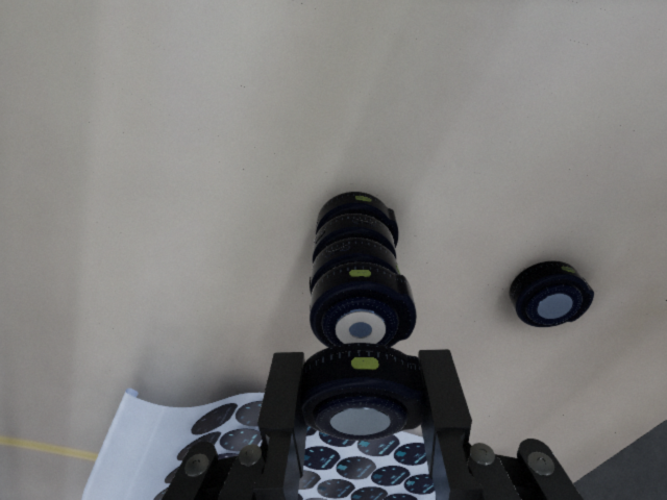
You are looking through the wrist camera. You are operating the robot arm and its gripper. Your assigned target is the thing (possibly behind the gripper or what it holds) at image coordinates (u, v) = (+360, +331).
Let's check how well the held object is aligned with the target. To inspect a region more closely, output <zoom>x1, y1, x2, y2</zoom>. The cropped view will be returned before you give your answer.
<zoom>270, 280, 450, 460</zoom>
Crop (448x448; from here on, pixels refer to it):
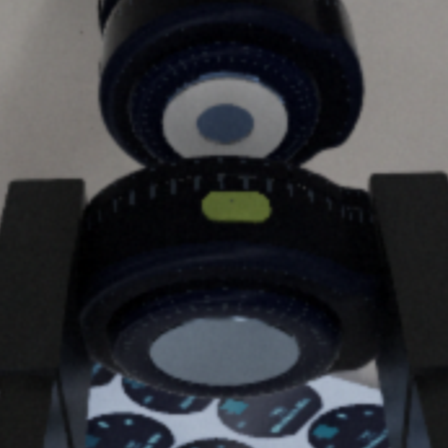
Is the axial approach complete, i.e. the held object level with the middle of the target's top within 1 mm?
no
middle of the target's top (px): (225, 126)
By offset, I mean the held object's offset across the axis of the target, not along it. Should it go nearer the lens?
No
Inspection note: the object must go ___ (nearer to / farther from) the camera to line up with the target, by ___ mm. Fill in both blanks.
Farther from, 1.0 mm
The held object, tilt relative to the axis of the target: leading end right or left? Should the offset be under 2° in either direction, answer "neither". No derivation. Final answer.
neither
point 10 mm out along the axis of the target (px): (229, 195)
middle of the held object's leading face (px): (230, 235)
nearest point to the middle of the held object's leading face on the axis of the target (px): (231, 242)
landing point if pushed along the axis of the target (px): (223, 119)
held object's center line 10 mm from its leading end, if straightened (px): (235, 323)
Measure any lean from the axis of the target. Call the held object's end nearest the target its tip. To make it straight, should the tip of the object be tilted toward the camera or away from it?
The tip should be tilted 9° away from the camera.
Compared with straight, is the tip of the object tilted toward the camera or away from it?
The tip is tilted 9° toward the camera.
